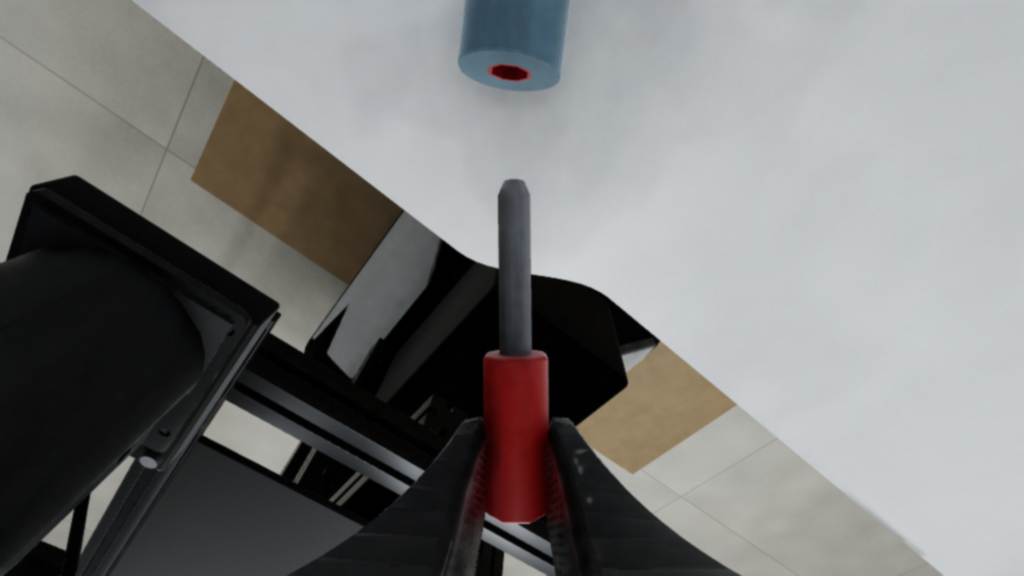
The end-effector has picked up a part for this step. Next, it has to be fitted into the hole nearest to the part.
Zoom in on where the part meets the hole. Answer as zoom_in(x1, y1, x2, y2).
zoom_in(370, 0, 750, 380)
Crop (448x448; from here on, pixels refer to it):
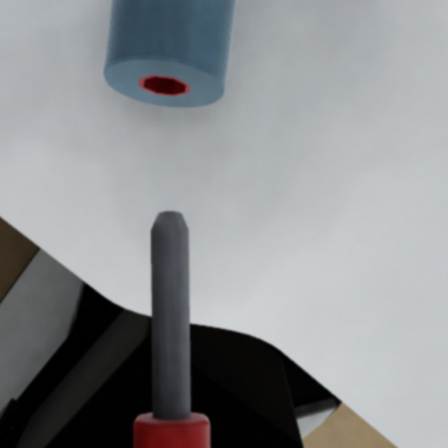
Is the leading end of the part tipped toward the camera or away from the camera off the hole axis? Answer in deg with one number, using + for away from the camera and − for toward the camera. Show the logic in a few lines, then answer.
If it were straight, the part would be seen about 82° from end-on
It's seen about 78° from end-on
Its tail end leans 82 - 78 = 4° toward the camera, so its leading end points away from the camera
So: 4
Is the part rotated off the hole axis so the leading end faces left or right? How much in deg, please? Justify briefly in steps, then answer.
Leading end at (169, 213)
30 mm back along its center line: (171, 354)
If it were straight, that would be at (152, 352)
The difference has a component of 17.9 px right
At about 4.64 px/mm, that's 17.9 / 4.64 = 3.9 mm
Its tail end leans asin(3.9 / 30) = 7° that way, so its leading end points left
So: 7° left
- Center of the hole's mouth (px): (164, 86)
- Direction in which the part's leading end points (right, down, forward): [-0.01, -1.00, -0.03]
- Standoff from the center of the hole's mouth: 25.4 mm
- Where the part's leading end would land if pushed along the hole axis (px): (184, 88)
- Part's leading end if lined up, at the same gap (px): (149, 210)
